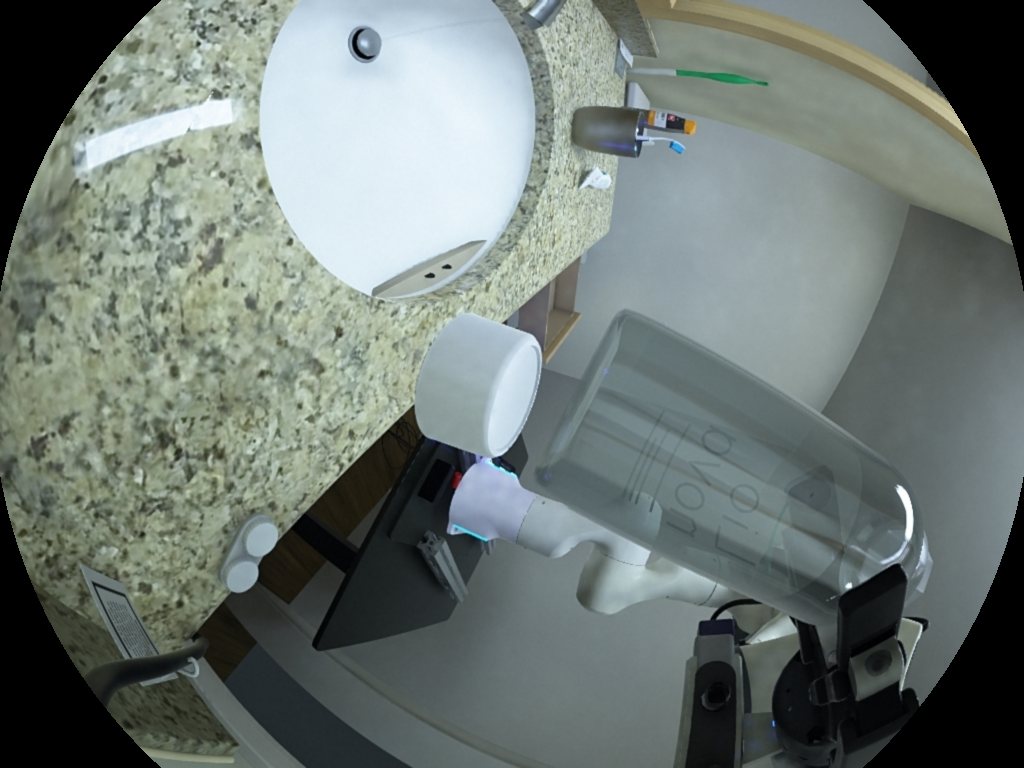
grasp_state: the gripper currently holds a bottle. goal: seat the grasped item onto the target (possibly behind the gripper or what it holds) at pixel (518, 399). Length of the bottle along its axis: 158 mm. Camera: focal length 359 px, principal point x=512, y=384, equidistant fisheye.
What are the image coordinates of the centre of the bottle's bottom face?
x=577, y=394

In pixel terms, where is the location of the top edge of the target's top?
x=538, y=338

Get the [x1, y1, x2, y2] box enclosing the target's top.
[486, 338, 542, 459]

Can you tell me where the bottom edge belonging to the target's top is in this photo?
x=497, y=459

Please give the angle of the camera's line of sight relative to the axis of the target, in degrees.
73°

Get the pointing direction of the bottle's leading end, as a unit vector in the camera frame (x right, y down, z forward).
[-0.86, -0.46, 0.22]

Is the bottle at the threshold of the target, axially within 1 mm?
No

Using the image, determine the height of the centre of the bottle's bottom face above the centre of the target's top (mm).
12.8 mm

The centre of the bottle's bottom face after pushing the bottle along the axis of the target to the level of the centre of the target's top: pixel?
x=535, y=381

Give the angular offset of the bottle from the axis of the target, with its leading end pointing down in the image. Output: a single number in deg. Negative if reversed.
-9

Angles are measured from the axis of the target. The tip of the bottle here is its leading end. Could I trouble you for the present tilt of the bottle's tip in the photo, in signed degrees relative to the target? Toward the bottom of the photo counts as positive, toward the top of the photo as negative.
-9°

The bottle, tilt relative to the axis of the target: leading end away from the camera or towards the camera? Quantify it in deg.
Towards, 6°

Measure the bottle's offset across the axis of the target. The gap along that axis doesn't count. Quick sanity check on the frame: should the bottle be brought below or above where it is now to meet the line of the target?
Below

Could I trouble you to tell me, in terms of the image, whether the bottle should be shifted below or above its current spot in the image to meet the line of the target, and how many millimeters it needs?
Below, 6.2 mm

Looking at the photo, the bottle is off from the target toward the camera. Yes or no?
No

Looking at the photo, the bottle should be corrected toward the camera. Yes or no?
Yes
